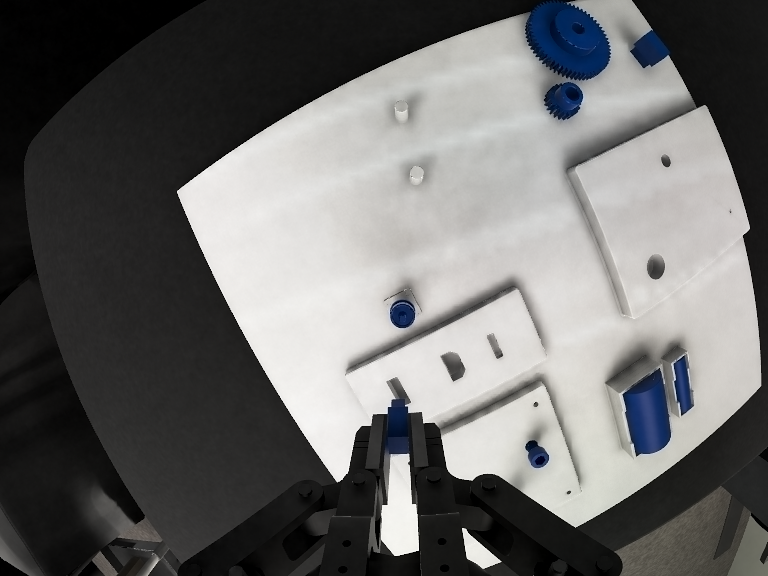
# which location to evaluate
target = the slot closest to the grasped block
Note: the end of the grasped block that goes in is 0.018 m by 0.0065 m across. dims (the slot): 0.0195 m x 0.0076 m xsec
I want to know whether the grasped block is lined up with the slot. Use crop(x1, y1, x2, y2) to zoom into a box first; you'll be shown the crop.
crop(300, 350, 450, 500)
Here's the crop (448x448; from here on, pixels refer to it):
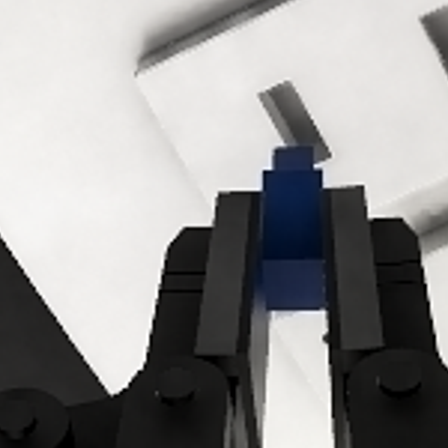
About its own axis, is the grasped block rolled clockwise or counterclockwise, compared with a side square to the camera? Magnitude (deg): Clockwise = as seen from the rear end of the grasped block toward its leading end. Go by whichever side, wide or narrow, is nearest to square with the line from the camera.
3° counterclockwise
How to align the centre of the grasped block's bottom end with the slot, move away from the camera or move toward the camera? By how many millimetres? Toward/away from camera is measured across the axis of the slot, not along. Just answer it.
6.0 mm away
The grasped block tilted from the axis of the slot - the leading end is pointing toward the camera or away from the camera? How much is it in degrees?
5° toward
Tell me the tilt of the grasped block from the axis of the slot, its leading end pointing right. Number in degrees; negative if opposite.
-1
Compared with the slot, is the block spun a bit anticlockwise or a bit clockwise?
clockwise
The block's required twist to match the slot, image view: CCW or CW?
CCW
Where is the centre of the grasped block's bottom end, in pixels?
[295, 193]
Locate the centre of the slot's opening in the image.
[295, 126]
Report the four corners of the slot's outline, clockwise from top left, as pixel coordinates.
[256, 94], [289, 78], [333, 156], [300, 171]
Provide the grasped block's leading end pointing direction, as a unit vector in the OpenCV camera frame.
[0.04, -0.20, 0.98]
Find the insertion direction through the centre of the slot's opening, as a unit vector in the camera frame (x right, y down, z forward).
[0.06, -0.12, 0.99]
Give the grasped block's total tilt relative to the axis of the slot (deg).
5
